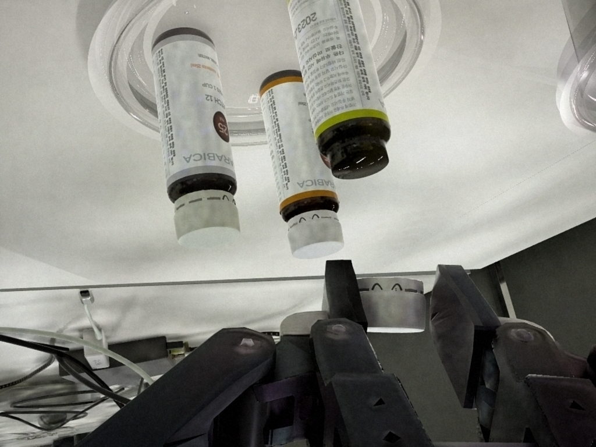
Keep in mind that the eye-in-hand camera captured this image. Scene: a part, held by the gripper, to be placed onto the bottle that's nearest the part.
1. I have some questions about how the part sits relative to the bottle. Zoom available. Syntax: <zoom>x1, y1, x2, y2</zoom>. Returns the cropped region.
<zoom>230, 80, 520, 370</zoom>
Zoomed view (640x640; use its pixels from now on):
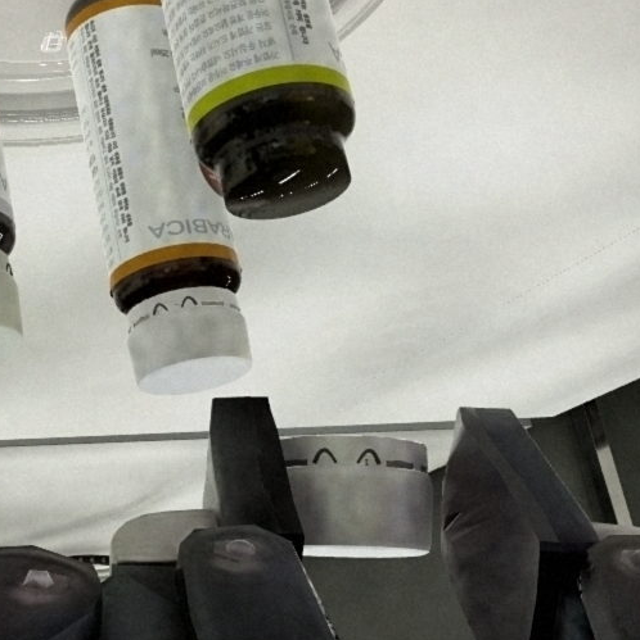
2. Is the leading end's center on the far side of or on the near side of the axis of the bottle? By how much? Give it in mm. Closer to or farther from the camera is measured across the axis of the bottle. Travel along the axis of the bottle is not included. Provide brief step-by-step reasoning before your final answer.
Leading end at (344, 445), bottle at (288, 192)
Gap along the axis ≈ 38.7 mm
Pushed straight on, it lands at (282, 176)
Its miss has a component of 17.2 px to the near side
Scale that way ≈ 2.84 px/mm
Offset = 17.2 / 2.84 = 6.1 mm
Answer: 6.1 mm to the near side
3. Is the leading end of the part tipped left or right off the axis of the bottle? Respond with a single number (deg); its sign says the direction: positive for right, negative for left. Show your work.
Leading end at (344, 445)
10 mm back along its center line: (344, 524)
If it were straight, that would be at (362, 521)
The difference has a component of 17.6 px left
At about 7.97 px/mm, that's 17.6 / 7.97 = 2.2 mm
Its back end leans asin(2.2 / 10) = 13° that way, so its leading end points right
Answer: 13
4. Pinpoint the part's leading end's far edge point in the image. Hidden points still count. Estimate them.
(348, 455)
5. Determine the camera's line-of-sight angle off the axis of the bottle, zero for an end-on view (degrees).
67
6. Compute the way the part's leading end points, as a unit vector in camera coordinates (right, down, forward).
[0.03, -0.97, 0.22]
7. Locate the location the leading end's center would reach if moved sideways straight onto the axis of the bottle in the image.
(349, 454)
